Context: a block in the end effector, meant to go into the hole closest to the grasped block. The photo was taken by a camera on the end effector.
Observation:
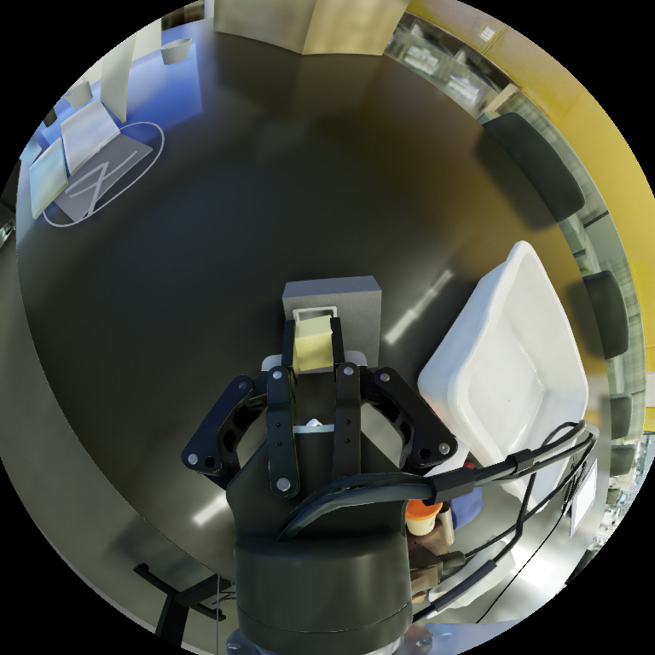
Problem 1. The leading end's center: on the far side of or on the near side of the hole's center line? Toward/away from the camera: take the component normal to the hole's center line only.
Near side

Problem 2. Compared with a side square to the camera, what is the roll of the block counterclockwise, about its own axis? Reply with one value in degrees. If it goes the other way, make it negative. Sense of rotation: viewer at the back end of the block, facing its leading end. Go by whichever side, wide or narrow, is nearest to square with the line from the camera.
+14

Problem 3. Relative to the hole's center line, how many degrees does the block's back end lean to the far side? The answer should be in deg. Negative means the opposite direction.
+1

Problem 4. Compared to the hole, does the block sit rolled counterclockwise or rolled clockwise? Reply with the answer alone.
Counterclockwise

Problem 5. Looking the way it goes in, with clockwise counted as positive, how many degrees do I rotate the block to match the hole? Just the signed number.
+8

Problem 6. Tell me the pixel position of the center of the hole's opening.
[316, 326]

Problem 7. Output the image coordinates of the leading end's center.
[315, 334]

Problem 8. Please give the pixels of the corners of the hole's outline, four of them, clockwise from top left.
[296, 312], [333, 309], [335, 339], [300, 342]

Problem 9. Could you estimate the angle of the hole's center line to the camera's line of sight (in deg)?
31 degrees

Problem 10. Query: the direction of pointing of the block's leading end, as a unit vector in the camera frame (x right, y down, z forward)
[-0.04, -0.54, 0.84]

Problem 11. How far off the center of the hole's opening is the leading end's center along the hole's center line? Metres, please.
0.0195 m

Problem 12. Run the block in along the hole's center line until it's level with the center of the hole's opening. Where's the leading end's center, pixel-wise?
[315, 320]

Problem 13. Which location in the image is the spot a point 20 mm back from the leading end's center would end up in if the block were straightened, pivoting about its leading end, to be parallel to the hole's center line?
[315, 350]
